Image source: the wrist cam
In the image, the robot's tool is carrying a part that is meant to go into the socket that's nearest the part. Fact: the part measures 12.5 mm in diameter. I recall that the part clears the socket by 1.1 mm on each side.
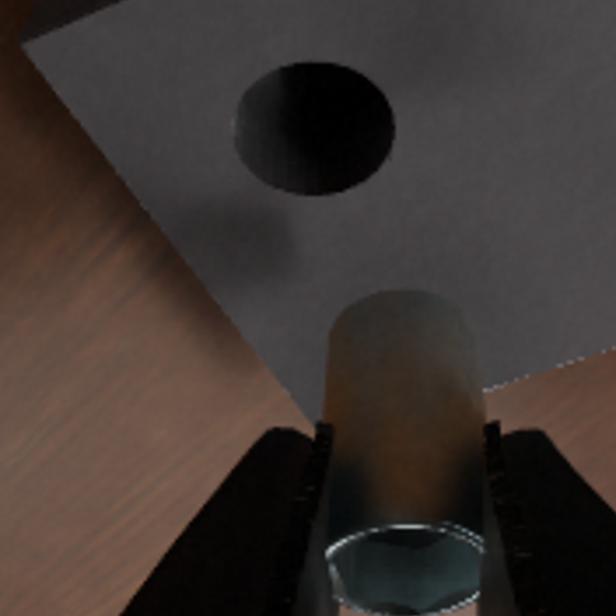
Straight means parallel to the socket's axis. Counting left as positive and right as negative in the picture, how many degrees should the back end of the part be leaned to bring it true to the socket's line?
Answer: -4°

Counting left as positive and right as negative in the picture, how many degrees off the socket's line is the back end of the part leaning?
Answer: 4°

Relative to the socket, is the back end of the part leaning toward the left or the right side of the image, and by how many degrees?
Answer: Toward the left side, 4 degrees

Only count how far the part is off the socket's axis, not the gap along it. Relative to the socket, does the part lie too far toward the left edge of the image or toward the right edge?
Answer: It lies too far toward the right edge.

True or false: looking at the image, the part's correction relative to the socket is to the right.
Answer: False

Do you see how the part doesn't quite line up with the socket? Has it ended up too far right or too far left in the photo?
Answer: It's ended up too far right.

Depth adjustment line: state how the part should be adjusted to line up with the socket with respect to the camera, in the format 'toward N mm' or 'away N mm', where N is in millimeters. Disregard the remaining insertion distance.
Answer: toward 10.1 mm

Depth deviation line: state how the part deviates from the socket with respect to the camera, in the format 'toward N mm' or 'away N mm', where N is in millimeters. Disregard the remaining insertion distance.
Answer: away 10.1 mm
